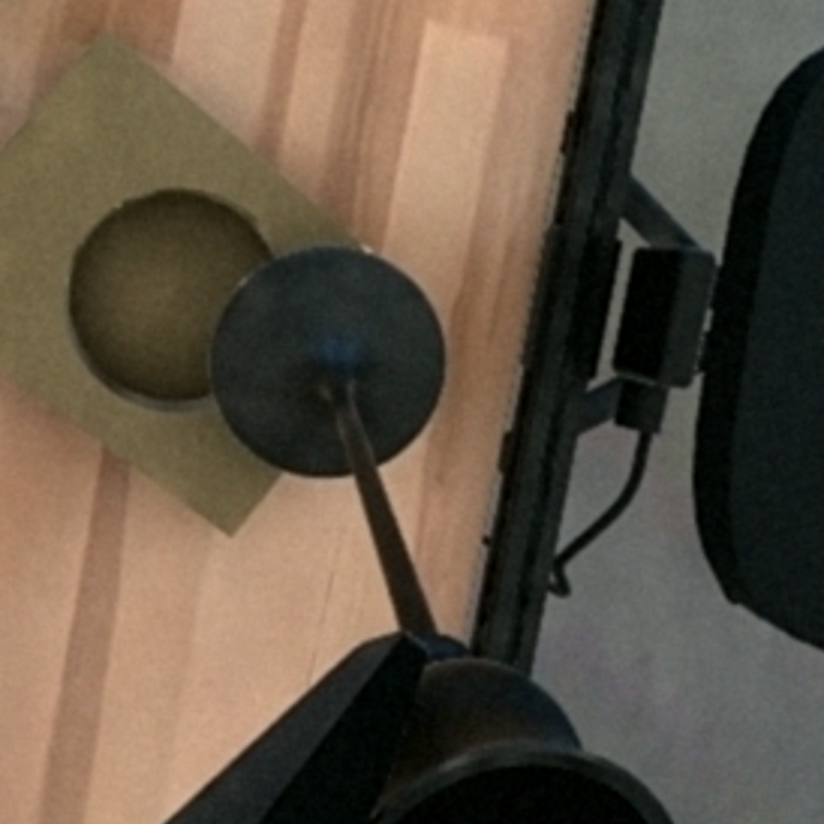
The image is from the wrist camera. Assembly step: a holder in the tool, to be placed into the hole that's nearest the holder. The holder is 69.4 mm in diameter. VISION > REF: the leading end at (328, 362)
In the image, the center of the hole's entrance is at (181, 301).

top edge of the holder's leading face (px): (329, 245)
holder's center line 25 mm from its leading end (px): (335, 382)
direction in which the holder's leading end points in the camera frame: [-0.15, -0.19, 0.97]
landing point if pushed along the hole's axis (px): (310, 352)
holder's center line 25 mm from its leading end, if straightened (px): (345, 371)
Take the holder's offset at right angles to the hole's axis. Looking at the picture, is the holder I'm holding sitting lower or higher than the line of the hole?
lower
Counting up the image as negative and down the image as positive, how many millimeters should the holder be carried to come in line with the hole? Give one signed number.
-16.9 mm
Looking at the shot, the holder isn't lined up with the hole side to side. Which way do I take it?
Left
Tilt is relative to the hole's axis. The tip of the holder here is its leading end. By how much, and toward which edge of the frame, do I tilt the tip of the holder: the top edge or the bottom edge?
7° toward the bottom edge
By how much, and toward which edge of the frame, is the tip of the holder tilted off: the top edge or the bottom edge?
7° toward the top edge
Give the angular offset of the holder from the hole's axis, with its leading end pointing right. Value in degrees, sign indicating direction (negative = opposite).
6
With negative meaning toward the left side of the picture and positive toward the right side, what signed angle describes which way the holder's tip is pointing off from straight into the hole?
+6°
